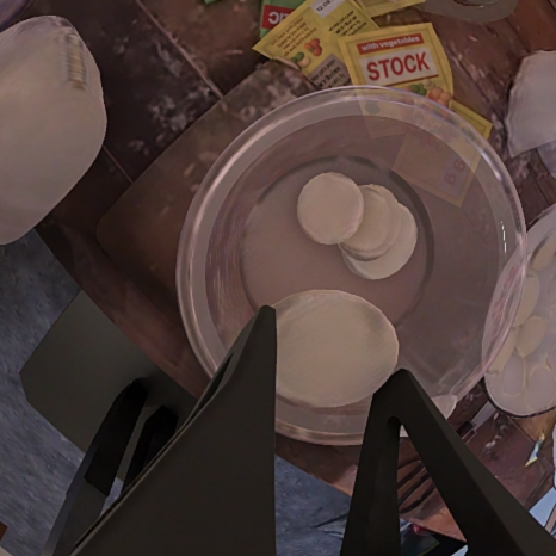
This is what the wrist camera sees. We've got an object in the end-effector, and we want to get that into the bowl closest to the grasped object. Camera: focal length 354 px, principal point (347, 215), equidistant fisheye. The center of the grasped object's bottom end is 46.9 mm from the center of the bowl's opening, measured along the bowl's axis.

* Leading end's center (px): (325, 348)
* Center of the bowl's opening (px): (383, 285)
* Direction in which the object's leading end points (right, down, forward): [-0.25, -0.09, 0.96]
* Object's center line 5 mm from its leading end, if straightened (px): (329, 355)
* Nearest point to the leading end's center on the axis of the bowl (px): (434, 318)
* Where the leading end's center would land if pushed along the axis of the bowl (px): (301, 303)

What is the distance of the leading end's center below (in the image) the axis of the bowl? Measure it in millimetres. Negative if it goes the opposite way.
+6

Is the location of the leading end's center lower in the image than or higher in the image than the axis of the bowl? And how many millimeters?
Lower, 6 mm

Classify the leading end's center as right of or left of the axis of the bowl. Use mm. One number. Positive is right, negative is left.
-37

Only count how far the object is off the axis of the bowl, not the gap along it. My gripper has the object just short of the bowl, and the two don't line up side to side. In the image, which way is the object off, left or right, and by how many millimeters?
Left, 37 mm

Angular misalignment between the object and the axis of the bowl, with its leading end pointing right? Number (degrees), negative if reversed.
+1

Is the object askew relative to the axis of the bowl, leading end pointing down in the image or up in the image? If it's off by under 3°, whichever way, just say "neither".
neither
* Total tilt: 2°
